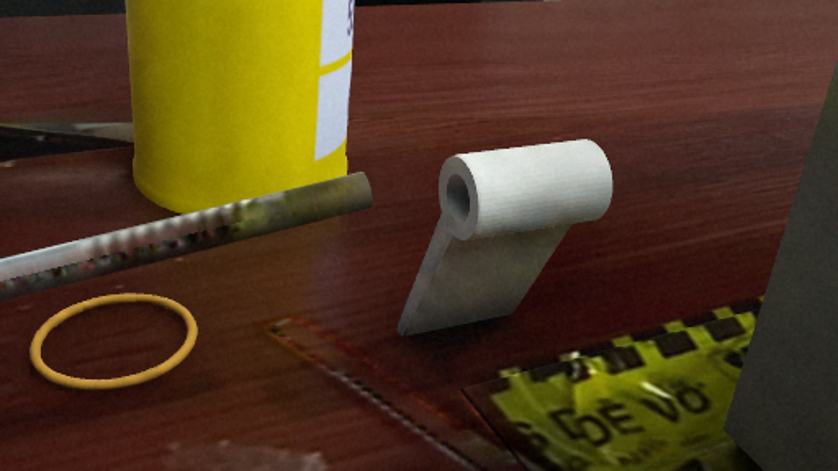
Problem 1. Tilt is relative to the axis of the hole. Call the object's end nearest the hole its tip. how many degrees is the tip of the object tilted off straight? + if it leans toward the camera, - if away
+7.3°

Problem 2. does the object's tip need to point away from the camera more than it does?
yes

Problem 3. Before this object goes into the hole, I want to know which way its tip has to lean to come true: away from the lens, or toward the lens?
Away from the lens

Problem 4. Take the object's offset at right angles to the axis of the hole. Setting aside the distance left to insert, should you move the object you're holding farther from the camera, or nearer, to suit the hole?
Nearer

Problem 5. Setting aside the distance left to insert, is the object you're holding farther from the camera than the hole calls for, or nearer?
Farther

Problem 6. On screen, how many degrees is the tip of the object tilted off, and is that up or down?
6.4°, up

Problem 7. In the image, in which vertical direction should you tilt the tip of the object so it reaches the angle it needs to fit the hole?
Down

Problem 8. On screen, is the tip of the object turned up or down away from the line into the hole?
up

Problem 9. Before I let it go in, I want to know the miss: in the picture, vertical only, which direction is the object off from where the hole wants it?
Up

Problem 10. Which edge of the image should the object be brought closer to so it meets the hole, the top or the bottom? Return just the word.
bottom
